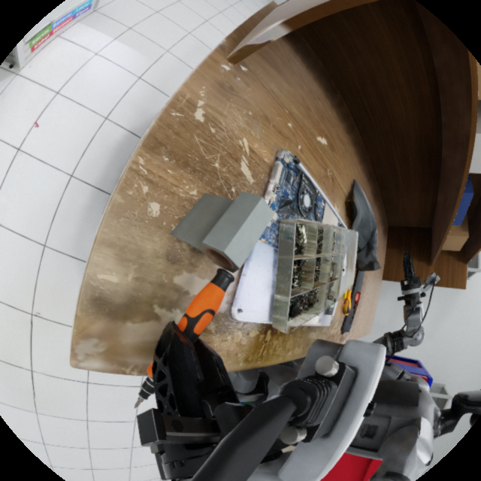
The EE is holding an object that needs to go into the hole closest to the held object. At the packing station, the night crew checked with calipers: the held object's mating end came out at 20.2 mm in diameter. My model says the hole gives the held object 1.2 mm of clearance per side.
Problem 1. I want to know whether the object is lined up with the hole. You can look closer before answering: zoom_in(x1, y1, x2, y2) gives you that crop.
zoom_in(130, 200, 290, 360)
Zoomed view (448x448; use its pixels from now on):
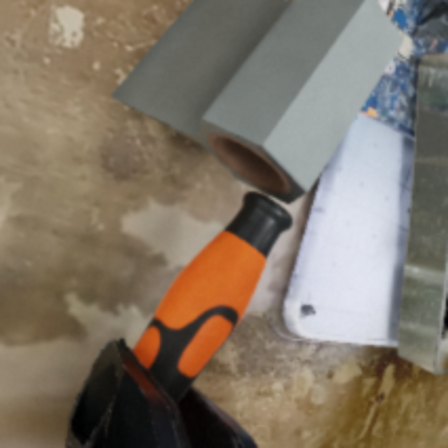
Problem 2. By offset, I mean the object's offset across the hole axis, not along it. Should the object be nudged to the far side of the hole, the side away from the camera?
No
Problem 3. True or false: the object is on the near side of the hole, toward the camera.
False
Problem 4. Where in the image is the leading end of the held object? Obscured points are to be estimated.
[272, 204]
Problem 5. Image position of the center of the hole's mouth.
[248, 164]
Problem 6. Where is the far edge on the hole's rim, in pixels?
[242, 175]
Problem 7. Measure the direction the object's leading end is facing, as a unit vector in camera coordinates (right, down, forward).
[0.52, -0.75, 0.40]
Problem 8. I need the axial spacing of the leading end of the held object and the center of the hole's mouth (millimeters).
2.3 mm
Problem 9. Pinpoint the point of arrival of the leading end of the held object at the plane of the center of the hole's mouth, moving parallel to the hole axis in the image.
[276, 197]
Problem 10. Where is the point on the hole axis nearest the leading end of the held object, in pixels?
[243, 171]
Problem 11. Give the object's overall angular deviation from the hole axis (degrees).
1°
